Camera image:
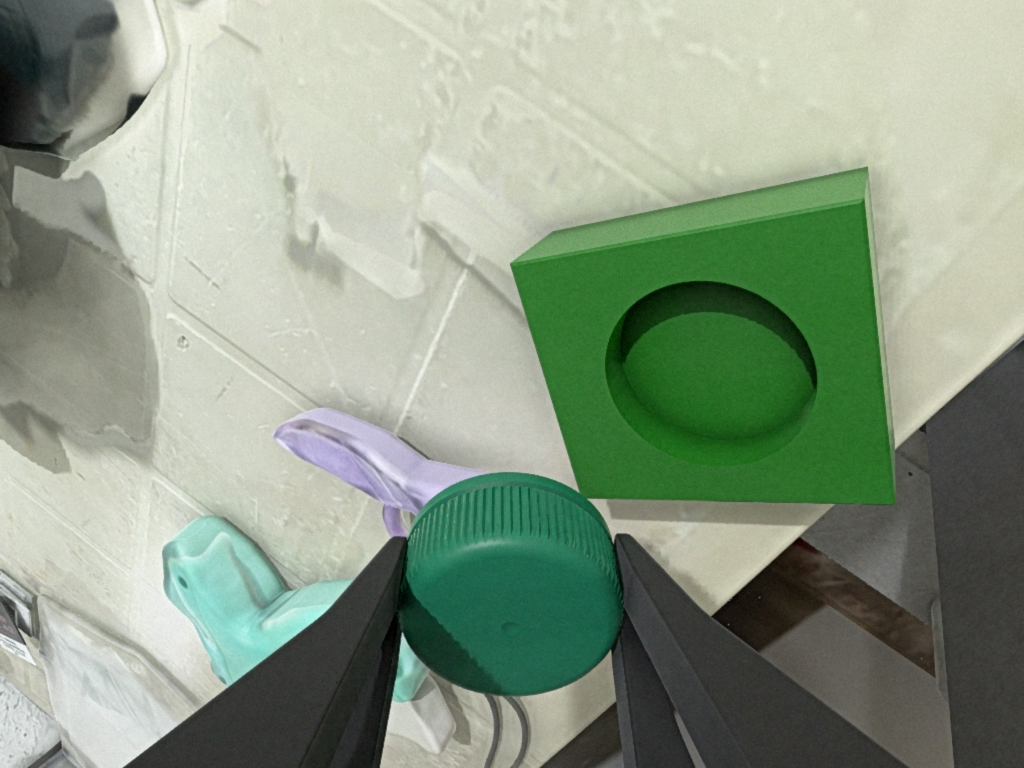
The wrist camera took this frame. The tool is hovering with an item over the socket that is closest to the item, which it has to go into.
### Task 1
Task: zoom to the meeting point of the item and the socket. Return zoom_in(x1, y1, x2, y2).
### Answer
zoom_in(360, 130, 960, 730)
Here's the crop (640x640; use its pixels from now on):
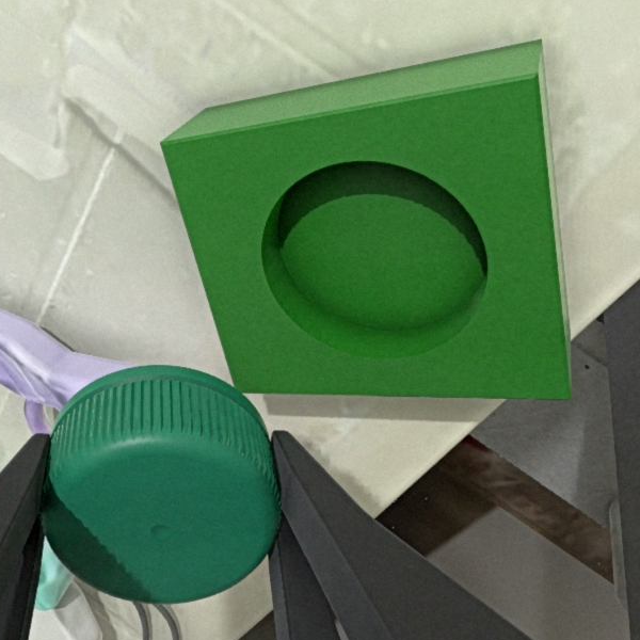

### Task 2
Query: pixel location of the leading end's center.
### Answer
(159, 455)

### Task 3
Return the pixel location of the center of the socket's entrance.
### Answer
(367, 265)

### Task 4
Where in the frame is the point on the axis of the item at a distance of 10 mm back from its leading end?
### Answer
(159, 493)

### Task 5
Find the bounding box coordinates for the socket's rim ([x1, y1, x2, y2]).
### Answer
[261, 161, 487, 358]

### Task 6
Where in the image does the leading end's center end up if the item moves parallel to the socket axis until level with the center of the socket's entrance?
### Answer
(234, 341)

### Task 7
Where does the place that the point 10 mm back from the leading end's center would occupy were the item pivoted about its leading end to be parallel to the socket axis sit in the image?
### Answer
(136, 490)

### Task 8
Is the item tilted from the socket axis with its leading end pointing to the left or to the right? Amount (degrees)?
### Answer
Left, 23 degrees

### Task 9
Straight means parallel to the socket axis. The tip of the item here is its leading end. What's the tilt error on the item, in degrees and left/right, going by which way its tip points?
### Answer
23° left

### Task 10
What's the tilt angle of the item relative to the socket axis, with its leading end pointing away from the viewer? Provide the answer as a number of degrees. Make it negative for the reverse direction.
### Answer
11

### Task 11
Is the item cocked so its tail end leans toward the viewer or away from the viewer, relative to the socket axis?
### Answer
Toward

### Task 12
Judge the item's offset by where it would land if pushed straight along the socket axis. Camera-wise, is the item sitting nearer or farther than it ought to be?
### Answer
farther

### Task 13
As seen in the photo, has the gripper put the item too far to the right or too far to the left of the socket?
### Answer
It has put it too far to the left.

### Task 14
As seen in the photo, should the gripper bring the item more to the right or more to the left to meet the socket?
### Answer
It should bring it more to the right.
